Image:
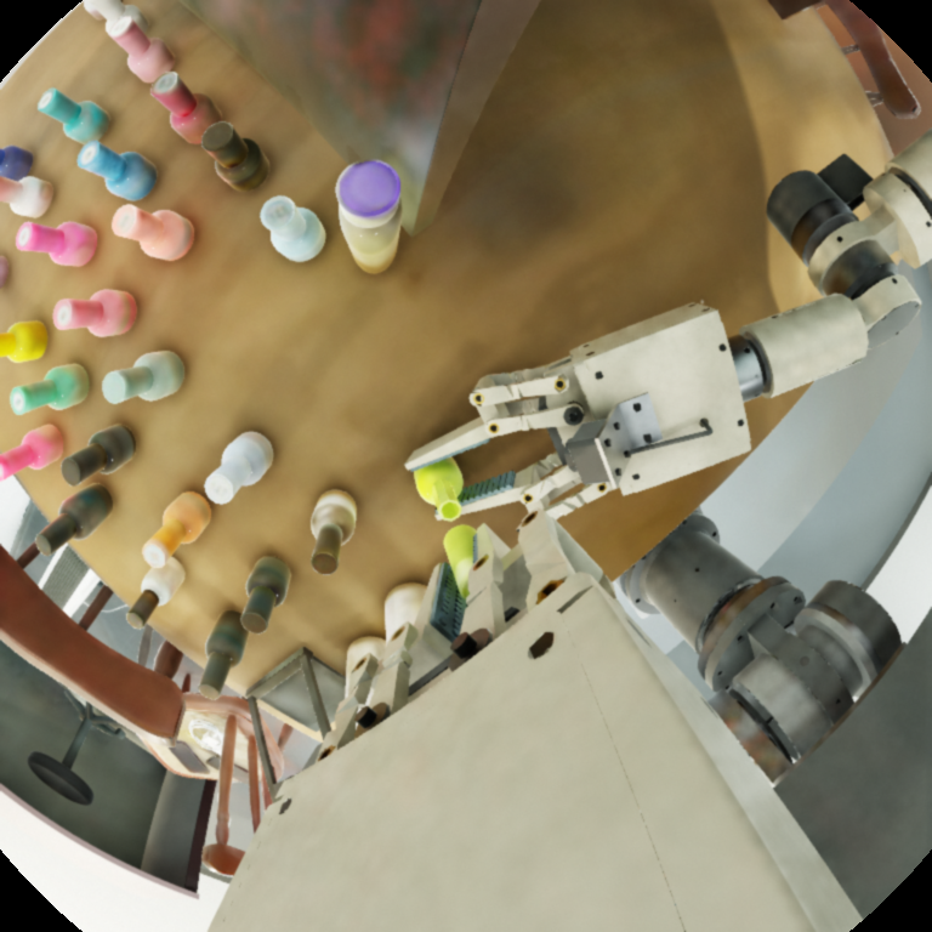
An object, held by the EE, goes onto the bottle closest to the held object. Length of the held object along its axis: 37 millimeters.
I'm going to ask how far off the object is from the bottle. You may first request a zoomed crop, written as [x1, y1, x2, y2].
[380, 460, 510, 590]
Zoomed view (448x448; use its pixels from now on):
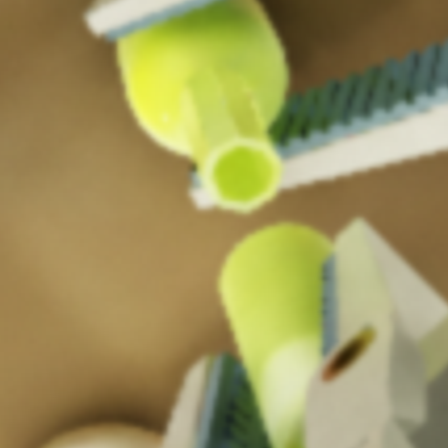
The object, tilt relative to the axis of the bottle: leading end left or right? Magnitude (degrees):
1° left
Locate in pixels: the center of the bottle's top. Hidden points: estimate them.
(242,175)
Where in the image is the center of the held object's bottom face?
(280,275)
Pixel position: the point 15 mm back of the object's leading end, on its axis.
(306,336)
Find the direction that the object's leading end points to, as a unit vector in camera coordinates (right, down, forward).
[-0.23, -0.36, 0.90]
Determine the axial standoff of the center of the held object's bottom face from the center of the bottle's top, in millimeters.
33.3
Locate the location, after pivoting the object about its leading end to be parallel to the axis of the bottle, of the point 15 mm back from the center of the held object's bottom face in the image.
(301,332)
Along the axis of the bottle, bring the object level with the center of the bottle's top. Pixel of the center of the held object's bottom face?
(242,173)
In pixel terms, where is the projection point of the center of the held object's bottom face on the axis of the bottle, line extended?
(280,277)
